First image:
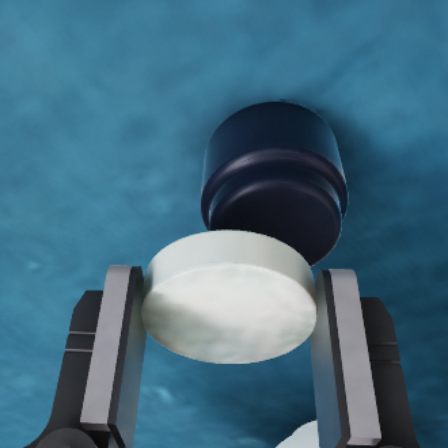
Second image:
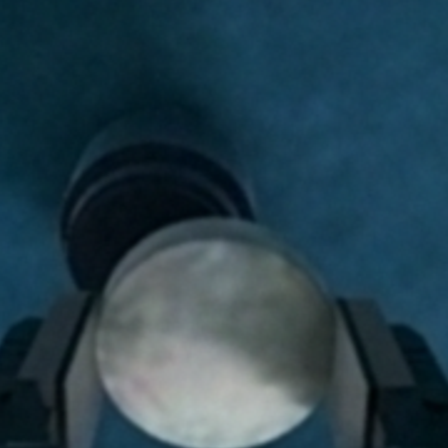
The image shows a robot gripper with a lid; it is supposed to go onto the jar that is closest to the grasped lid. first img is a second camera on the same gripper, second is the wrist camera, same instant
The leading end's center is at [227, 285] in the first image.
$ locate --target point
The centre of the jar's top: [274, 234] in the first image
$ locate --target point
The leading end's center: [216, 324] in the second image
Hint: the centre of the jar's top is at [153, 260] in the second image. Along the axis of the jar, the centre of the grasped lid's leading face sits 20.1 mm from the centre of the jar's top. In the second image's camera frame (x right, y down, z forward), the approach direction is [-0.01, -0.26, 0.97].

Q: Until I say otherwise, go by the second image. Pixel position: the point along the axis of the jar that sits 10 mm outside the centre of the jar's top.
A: [150, 285]

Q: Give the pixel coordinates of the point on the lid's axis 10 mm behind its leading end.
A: [216, 351]

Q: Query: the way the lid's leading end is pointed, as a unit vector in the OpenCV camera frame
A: [-0.01, -0.18, 0.98]

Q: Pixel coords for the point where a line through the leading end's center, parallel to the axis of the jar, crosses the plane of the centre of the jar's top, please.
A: [216, 270]

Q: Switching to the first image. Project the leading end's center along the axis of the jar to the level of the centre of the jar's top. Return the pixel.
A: [228, 229]

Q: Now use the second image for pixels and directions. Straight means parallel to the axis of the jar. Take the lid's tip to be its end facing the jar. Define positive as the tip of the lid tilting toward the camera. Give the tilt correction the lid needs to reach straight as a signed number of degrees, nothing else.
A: 4.4

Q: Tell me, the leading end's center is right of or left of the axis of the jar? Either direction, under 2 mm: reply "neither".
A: Right

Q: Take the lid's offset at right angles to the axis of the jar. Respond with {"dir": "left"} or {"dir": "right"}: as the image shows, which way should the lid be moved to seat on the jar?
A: {"dir": "left"}

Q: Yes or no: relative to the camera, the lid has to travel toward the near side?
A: Yes

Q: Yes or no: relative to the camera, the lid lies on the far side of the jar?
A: Yes
